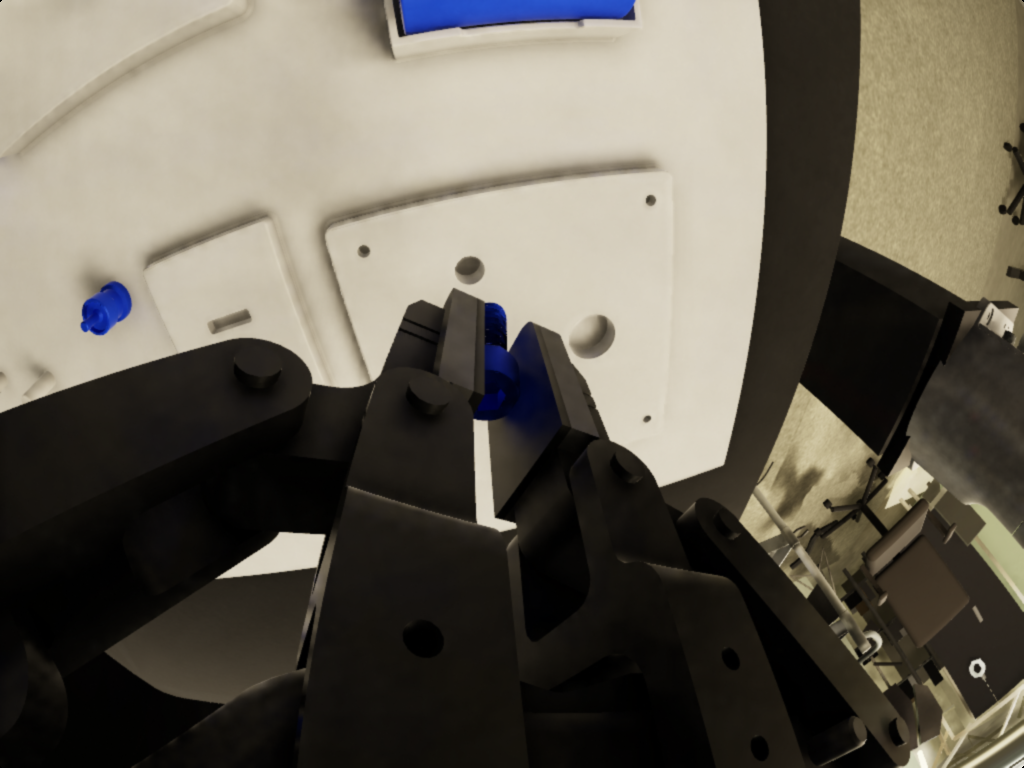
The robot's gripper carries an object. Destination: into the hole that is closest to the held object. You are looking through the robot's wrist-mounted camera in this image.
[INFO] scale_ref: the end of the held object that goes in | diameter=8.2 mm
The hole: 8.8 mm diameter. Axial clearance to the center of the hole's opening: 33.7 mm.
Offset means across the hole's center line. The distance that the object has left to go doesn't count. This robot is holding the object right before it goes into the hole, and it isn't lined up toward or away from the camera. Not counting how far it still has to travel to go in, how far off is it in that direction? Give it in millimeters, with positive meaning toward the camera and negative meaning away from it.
-1 mm
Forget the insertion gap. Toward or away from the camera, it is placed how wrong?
Too far away from the camera
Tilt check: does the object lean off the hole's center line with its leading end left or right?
right
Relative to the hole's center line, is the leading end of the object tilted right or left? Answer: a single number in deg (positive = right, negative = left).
+12
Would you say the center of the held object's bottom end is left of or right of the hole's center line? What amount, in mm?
0 mm
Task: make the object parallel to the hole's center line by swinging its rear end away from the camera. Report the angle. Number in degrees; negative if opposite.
-3
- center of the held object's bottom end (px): (489, 317)
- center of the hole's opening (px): (469, 270)
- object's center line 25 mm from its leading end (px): (486, 385)
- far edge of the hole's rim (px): (474, 283)
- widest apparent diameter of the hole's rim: 30 px
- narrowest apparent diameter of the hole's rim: 27 px
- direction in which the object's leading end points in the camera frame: [-0.02, -0.63, 0.77]
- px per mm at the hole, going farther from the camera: 3.1
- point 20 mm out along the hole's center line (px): (478, 294)
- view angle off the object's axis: 31 deg
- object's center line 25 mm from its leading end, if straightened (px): (510, 371)
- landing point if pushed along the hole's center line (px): (471, 272)
